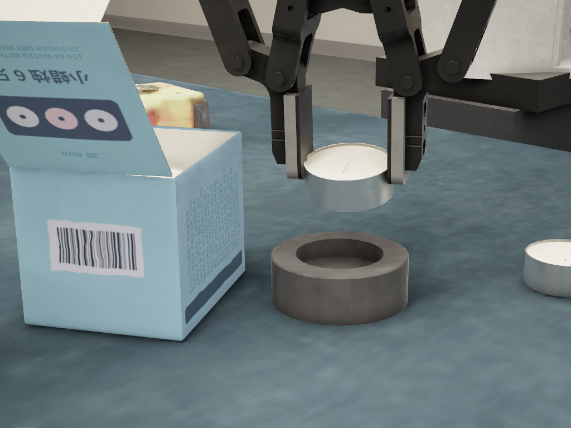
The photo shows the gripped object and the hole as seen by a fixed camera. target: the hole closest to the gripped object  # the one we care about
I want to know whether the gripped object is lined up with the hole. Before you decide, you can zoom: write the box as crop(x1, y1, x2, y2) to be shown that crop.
crop(230, 90, 450, 310)
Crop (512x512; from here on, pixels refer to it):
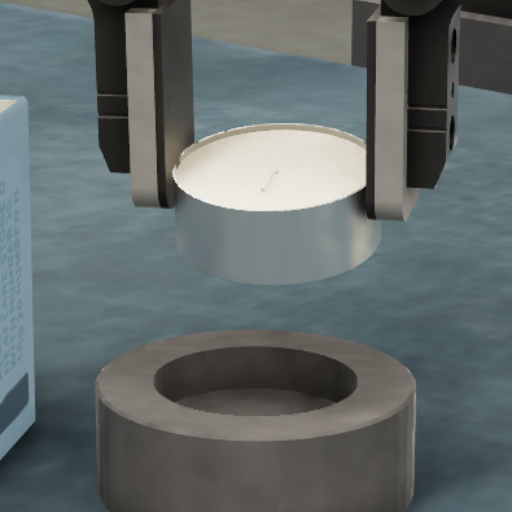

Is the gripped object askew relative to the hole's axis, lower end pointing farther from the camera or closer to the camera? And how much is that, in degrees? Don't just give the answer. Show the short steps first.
If it were straight, the gripped object would be seen about 73° from end-on
It's seen about 63° from end-on
Its rear end leans 73 - 63 = 10° closer to the camera, so its lower end points farther from the camera
So: Farther, 10 deg

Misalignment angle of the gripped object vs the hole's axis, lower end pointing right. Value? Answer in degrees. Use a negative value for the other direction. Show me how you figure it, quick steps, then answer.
Lower end at (278, 238)
10 mm back along its center line: (276, 190)
If it were straight, that would be at (278, 187)
The difference has a component of 2.3 px left
At about 5.44 px/mm, that's 2.3 / 5.44 = 0.4 mm
Its rear end leans asin(0.4 / 10) = 2° that way, so its lower end points right
So: 2

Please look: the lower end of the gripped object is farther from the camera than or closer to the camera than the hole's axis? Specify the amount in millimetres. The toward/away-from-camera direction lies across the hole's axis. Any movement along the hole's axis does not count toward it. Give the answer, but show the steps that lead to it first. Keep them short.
Lower end at (278, 238), hole at (255, 380)
Gap along the axis ≈ 31.7 mm
Pushed straight in, it lands at (277, 399)
Its miss has a component of 19.1 px closer to the camera
Scale that way ≈ 1.8 px/mm
Offset = 19.1 / 1.8 = 10.6 mm
So: Closer, 10.6 mm
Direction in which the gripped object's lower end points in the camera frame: [0.06, 0.88, 0.46]
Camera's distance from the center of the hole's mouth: 48.7 cm
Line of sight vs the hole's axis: 70 deg
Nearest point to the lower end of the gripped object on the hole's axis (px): (255, 222)
